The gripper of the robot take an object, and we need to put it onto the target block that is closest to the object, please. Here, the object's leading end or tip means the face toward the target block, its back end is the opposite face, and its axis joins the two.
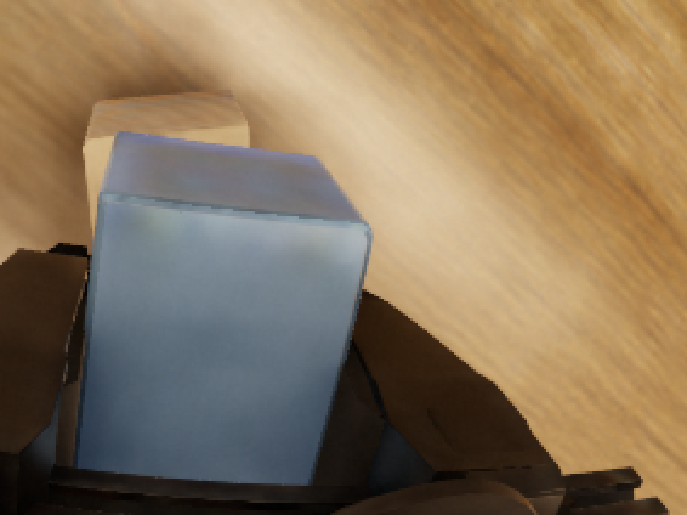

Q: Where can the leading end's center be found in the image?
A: (192, 331)

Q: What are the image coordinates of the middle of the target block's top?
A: (176, 286)

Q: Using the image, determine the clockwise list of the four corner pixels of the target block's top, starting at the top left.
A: (80, 135), (250, 123), (260, 409), (112, 420)

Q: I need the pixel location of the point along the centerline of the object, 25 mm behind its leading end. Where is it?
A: (199, 422)

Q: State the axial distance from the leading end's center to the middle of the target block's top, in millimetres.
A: 26.2 mm

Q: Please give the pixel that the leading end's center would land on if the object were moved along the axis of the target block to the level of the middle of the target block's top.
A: (184, 260)

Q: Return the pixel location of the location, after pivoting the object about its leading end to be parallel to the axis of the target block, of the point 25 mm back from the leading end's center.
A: (202, 428)

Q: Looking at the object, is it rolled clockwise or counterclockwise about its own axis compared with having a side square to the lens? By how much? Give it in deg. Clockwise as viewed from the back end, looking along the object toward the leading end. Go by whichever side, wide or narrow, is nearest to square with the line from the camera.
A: clockwise, 12°

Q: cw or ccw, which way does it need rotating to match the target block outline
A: ccw

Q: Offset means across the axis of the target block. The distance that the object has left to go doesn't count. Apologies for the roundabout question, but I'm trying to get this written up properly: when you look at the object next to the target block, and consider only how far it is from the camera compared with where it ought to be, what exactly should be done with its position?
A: Move it farther from the camera

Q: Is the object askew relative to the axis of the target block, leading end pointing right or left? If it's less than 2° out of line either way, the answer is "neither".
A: neither

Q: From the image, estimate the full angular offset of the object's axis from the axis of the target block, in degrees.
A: 3°
